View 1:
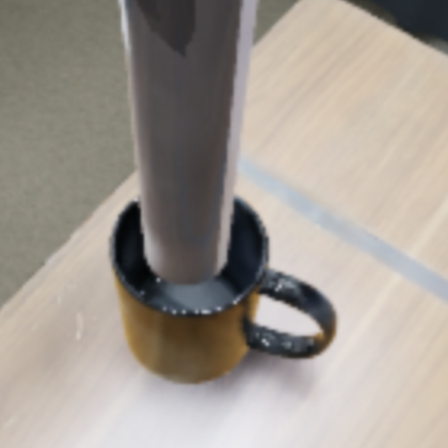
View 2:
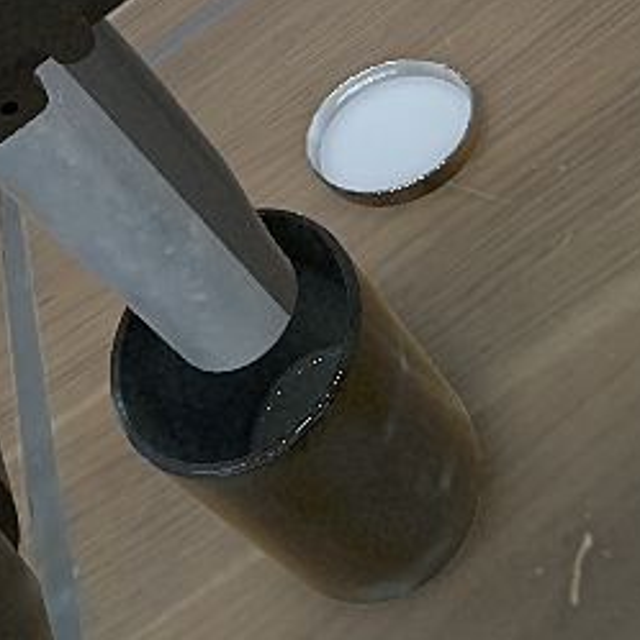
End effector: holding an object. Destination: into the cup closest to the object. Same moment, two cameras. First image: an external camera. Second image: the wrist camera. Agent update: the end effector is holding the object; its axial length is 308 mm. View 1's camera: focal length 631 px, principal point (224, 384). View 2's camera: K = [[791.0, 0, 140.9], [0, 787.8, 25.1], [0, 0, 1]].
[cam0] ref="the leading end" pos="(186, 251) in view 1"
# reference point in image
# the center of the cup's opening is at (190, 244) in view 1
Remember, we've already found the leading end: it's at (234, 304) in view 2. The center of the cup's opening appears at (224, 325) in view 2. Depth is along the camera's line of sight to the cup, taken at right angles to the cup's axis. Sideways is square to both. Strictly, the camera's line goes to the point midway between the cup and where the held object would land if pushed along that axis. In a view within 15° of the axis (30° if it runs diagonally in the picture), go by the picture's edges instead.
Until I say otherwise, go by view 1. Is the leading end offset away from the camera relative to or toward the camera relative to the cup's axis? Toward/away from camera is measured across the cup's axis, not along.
Toward

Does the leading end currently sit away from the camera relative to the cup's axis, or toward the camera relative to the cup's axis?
Toward
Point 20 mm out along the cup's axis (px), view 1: (190, 223)
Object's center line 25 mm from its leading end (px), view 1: (186, 224)
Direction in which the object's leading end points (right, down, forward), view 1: [-0.06, 0.36, 0.93]
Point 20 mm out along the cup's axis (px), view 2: (192, 292)
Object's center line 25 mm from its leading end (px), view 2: (194, 261)
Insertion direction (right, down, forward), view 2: [0.55, 0.69, 0.47]
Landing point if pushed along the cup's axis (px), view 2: (238, 309)
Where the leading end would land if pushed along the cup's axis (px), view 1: (186, 254)
